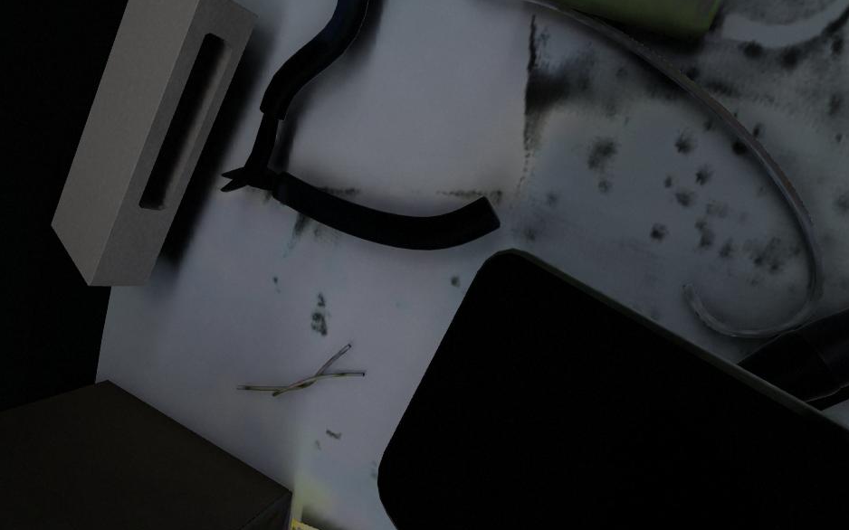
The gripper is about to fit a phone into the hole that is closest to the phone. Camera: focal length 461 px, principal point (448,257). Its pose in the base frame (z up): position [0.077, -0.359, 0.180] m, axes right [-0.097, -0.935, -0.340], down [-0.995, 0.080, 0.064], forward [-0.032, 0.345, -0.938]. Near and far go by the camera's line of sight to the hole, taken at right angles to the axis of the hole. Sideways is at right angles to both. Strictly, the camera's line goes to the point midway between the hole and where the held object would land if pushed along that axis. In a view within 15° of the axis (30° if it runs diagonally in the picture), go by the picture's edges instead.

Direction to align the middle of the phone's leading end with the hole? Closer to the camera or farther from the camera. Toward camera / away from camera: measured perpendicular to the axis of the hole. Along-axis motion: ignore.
Closer

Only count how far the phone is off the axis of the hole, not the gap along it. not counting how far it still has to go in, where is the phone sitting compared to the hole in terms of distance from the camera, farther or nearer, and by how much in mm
farther, 2 mm

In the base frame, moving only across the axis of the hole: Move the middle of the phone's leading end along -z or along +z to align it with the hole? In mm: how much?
2 mm +z

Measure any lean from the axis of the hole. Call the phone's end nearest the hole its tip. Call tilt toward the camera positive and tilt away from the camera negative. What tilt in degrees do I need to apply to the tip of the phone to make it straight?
+17°

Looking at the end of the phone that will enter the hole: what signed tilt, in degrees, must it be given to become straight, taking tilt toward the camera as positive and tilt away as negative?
17°

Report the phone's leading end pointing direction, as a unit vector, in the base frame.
[0.44, 0.77, -0.46]

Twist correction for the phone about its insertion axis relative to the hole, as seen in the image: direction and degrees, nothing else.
counterclockwise 3°

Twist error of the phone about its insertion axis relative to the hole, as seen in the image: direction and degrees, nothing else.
clockwise 3°
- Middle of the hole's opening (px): (185,128)
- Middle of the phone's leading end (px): (439,365)
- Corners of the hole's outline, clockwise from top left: (206,31), (235,45), (166,211), (137,207)
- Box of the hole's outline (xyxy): [137, 31, 235, 211]
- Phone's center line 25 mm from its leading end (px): (500,424)
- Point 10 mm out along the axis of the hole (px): (195,138)
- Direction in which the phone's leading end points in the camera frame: [-0.60, -0.41, 0.68]
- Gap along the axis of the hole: 154 mm
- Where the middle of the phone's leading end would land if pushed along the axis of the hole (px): (189,130)
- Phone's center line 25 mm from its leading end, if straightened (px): (507,429)
